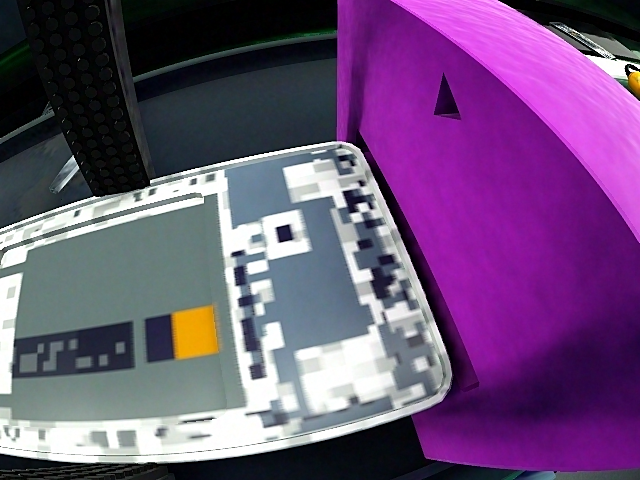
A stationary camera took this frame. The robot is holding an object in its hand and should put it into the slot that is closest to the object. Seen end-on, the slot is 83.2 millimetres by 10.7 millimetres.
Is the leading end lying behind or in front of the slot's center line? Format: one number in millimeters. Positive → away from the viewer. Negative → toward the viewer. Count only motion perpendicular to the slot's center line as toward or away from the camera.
-0.7
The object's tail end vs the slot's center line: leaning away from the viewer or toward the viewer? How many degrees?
0°
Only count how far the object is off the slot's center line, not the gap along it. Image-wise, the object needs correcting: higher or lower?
Higher
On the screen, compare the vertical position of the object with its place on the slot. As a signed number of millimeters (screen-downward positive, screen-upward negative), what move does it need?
-2.1 mm
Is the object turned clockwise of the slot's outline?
Yes.
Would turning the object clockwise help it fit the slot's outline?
No.
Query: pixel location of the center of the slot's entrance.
[406, 238]
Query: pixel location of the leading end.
[401, 248]
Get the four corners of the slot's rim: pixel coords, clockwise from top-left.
[356, 127], [480, 385], [462, 393], [355, 152]
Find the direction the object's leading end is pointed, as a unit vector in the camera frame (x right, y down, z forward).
[0.97, -0.21, 0.13]
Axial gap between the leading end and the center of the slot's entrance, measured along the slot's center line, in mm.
2.0 mm
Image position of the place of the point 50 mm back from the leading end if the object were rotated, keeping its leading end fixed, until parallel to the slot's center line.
[210, 293]
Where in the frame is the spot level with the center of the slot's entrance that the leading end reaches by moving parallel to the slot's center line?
[408, 246]
